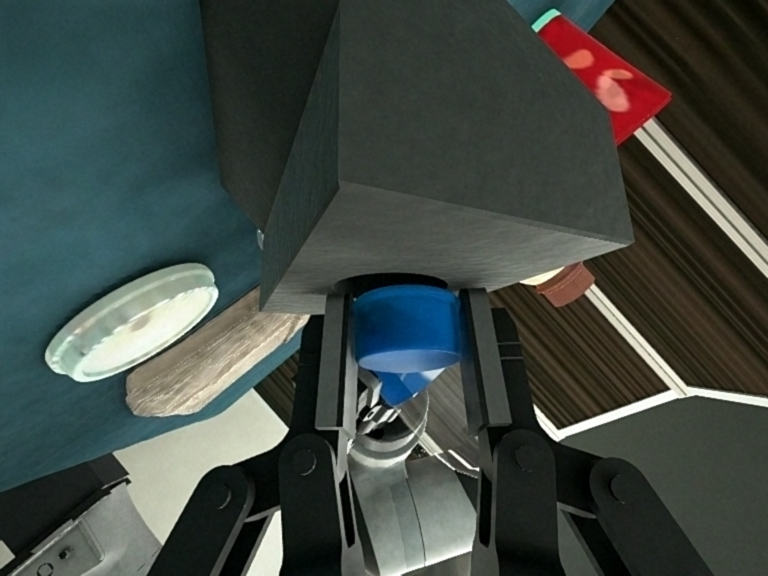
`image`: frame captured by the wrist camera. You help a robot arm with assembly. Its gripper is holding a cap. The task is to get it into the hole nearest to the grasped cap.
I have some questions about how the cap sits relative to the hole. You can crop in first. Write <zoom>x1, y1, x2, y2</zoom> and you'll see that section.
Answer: <zoom>290, 250, 520, 480</zoom>
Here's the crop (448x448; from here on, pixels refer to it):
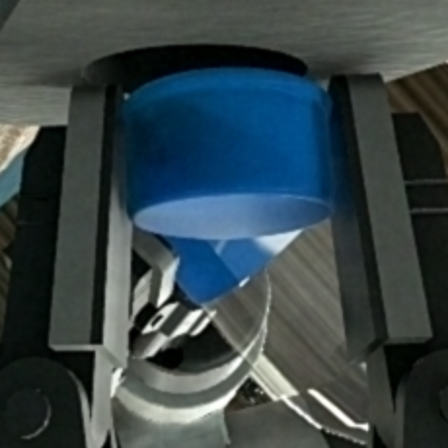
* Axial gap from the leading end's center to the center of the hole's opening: 4.8 mm
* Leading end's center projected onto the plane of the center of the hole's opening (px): (225, 77)

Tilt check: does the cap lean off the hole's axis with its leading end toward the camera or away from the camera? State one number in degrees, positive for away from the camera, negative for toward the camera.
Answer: +11

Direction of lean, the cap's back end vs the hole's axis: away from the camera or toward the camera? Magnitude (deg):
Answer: Toward, 11°
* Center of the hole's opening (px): (195, 75)

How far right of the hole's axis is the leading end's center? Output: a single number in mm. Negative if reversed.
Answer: +4.7

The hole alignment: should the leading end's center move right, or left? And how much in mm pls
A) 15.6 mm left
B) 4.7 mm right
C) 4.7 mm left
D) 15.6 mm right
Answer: C

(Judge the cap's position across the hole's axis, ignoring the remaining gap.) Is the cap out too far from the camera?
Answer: Yes

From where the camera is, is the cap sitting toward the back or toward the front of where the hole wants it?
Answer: back
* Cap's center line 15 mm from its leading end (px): (229, 202)
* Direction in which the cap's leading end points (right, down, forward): [-0.01, -0.90, 0.43]
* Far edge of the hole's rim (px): (197, 98)
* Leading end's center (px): (226, 107)
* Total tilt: 11°
